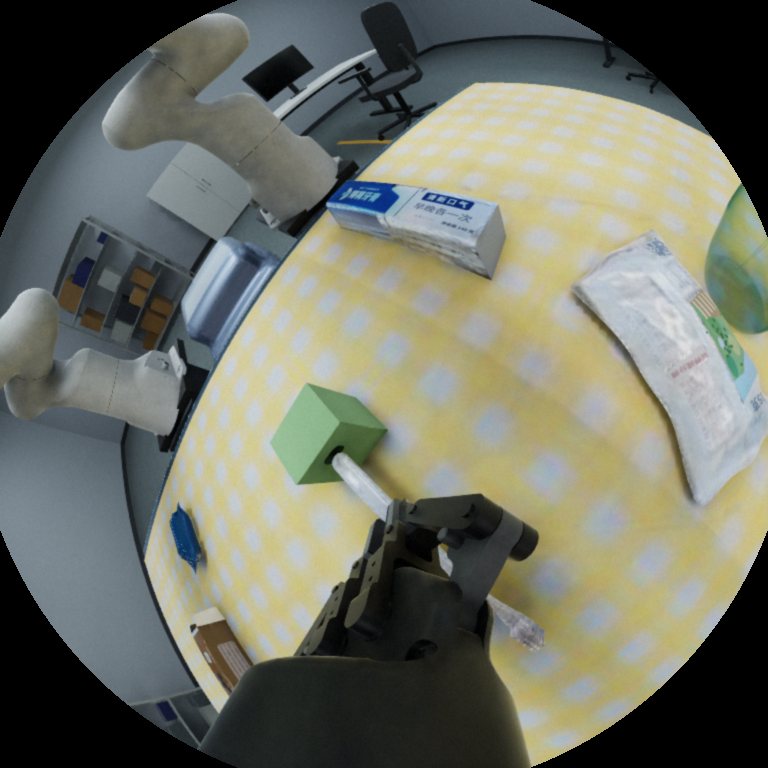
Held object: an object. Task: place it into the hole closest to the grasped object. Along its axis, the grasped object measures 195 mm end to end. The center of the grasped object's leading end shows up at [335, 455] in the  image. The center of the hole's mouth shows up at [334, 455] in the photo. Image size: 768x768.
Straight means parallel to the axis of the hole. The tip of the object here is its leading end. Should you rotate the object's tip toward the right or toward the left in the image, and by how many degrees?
Toward the right, 2°
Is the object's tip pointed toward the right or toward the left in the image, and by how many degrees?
Toward the left, 2°
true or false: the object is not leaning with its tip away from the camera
true
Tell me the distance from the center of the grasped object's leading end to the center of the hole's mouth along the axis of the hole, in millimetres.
1
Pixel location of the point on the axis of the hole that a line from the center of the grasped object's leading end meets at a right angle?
[334, 456]
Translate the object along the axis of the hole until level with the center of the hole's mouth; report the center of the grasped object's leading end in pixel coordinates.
[334, 454]
